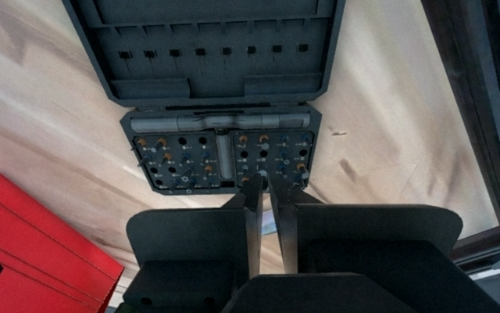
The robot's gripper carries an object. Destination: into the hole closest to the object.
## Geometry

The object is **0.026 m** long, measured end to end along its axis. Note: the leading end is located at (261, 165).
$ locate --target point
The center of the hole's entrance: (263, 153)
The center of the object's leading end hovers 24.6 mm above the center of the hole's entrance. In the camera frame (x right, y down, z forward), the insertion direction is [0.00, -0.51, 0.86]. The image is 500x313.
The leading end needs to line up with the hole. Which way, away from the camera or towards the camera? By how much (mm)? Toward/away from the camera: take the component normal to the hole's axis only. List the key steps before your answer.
Leading end at (261, 165), hole at (263, 153)
Gap along the axis ≈ 24.6 mm
Pushed straight in, it lands at (259, 150)
Its miss has a component of 4.4 px towards the camera
Scale that way ≈ 0.96 px/mm
Offset = 4.4 / 0.96 = 4.6 mm
=> away, 4.6 mm
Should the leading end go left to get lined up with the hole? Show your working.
Leading end at (261, 165), hole at (263, 153)
Gap along the axis ≈ 24.6 mm
Pushed straight in, it lands at (259, 150)
Its miss has a component of 3.6 px left
Scale that way ≈ 1.1 px/mm
Offset = 3.6 / 1.1 = 3.3 mm
=> no
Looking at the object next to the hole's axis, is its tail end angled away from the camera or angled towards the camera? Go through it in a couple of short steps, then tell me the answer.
If it were straight, the object would be seen about 34° from end-on
It's seen about 38° from end-on
Its tail end leans 38 - 34 = 4° away from the camera, so its leading end points towards the camera
=> away
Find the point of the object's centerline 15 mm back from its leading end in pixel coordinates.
(263, 178)
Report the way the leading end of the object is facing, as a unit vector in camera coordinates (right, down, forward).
[-0.02, -0.57, 0.82]
